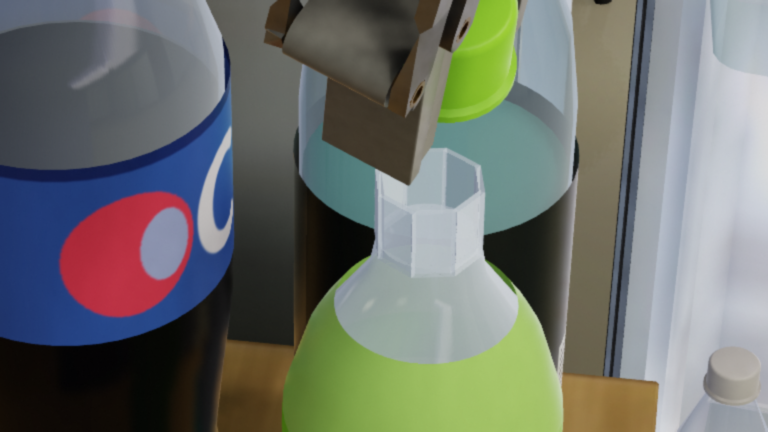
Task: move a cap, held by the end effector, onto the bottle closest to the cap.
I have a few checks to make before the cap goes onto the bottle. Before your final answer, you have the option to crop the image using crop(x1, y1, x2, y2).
crop(290, 0, 700, 410)
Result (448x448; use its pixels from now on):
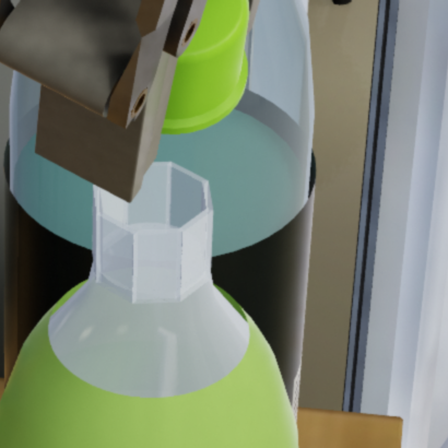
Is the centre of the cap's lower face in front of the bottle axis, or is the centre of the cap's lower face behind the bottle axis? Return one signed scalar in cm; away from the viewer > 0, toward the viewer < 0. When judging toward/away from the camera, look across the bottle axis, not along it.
-0.6
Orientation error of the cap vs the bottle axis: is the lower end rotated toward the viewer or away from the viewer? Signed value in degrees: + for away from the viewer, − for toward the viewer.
17
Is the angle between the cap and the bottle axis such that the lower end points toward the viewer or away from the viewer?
Away
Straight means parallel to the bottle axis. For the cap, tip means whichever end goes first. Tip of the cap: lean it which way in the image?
Right
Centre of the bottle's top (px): (153, 197)
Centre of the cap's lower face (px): (167, 70)
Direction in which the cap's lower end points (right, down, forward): [-0.05, 0.57, 0.82]
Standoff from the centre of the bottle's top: 3.8 cm
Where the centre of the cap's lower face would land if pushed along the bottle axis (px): (161, 215)
